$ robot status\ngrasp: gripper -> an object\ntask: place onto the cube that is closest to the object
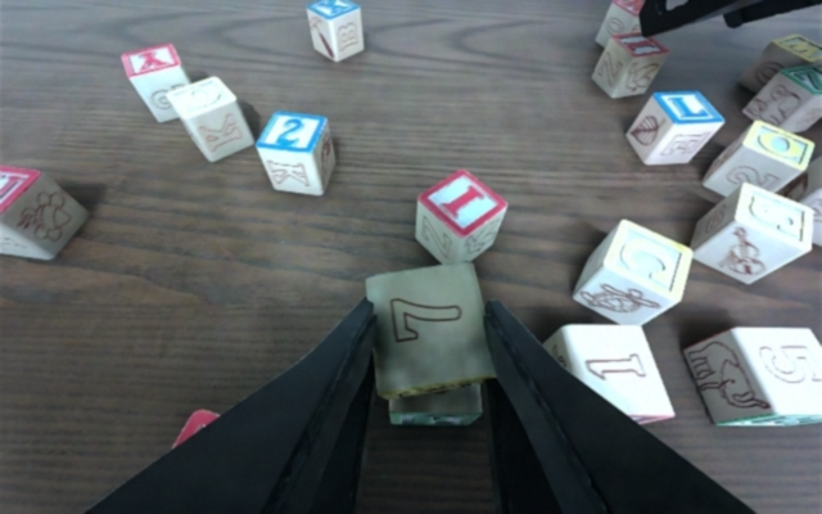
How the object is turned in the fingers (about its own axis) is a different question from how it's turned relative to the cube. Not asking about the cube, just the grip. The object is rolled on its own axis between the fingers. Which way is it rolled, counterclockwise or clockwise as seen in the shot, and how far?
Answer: Counterclockwise, 11°
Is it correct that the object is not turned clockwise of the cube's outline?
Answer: Yes
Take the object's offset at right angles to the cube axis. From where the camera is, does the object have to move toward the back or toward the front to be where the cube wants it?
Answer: front
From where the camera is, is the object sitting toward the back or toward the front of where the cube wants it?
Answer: back
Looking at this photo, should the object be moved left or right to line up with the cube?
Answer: It should be moved right.
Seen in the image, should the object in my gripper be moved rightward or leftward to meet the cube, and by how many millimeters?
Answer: Rightward, 4.7 mm
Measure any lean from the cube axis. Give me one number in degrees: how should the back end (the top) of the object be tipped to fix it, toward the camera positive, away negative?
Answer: -8°
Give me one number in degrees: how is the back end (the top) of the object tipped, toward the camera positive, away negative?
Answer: +8°
